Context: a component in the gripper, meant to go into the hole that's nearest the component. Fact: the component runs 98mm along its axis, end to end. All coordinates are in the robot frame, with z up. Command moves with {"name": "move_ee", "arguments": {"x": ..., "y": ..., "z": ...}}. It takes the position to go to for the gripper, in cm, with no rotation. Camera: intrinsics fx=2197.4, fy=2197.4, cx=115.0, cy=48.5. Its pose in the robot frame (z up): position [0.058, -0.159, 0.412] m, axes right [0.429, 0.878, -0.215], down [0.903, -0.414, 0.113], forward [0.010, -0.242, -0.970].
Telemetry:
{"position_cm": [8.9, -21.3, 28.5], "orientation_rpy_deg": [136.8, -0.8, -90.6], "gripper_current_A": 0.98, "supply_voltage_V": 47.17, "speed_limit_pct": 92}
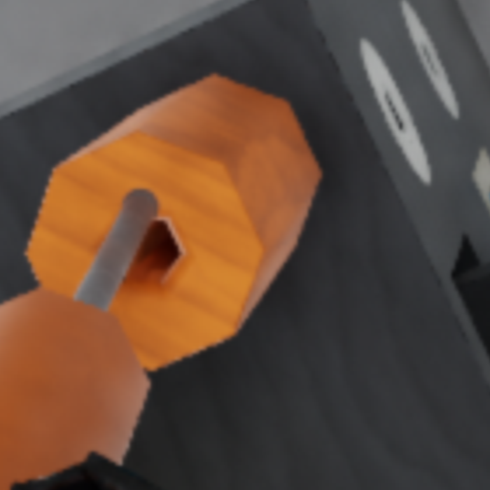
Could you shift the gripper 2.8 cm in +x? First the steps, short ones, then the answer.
Now at [8.9, -21.3, 28.5]
Move by [2.8, 0.0, 0.0]
x: 8.9 + 2.8 = 11.7
y: -21.3 + 0.0 = -21.3
z: 28.5 + 0.0 = 28.5
So: {"name": "move_ee", "arguments": {"x": 11.7, "y": -21.3, "z": 28.5}}
